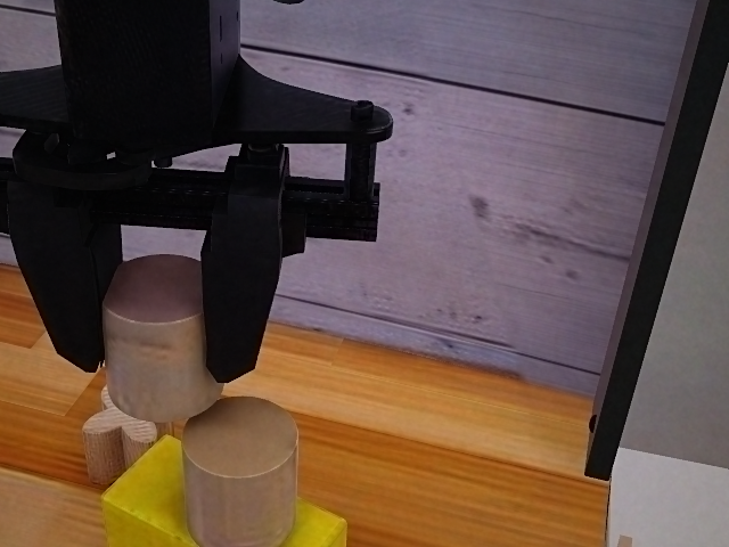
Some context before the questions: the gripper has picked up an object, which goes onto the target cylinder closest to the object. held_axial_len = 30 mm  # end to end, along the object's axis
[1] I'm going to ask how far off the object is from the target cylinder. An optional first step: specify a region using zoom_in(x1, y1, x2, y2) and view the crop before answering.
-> zoom_in(0, 127, 420, 547)
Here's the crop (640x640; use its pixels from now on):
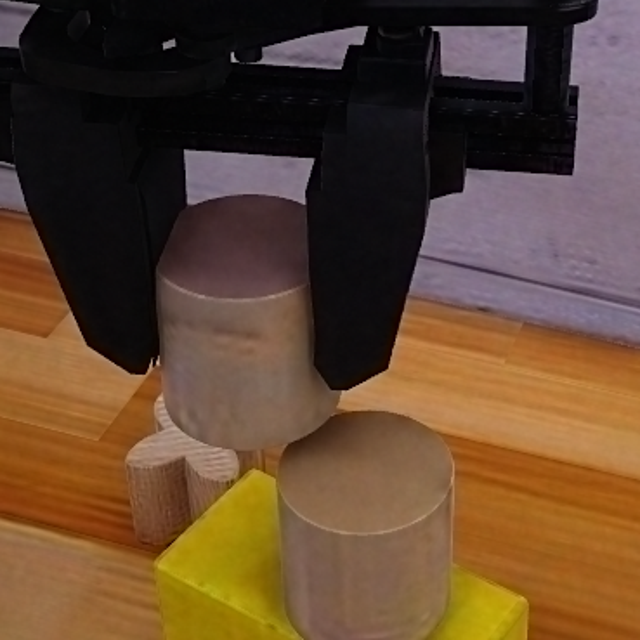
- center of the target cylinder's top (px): [365, 468]
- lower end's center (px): [253, 392]
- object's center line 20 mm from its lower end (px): [247, 297]
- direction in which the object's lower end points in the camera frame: [-0.06, 0.82, 0.56]
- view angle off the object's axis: 50 deg
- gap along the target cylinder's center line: 3.1 mm
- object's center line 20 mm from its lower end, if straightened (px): [247, 298]
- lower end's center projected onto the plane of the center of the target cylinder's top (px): [254, 407]

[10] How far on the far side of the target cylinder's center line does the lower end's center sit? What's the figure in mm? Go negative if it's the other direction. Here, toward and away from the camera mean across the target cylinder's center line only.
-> +16.3

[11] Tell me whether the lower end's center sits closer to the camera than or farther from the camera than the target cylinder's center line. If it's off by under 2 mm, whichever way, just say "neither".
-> farther

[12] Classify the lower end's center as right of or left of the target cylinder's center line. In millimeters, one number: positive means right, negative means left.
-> -17.6

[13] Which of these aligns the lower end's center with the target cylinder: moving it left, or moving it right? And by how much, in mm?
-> 17.6 mm right
